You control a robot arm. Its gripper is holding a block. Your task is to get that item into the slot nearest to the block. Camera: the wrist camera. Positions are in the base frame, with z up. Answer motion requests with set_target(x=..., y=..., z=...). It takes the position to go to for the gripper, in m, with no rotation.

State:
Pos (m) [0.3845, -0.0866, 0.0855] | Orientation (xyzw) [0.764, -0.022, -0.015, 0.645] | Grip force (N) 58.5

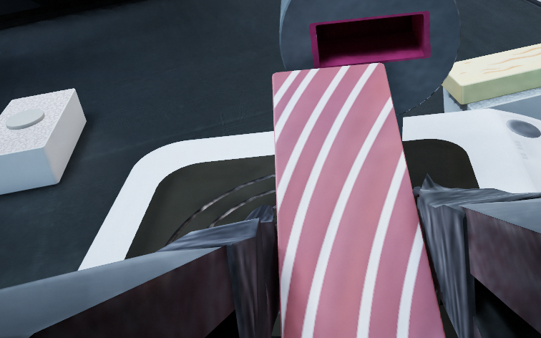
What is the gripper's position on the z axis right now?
0.0855 m
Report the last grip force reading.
58.5 N
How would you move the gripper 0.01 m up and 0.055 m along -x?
set_target(x=0.3295, y=-0.0866, z=0.0955)
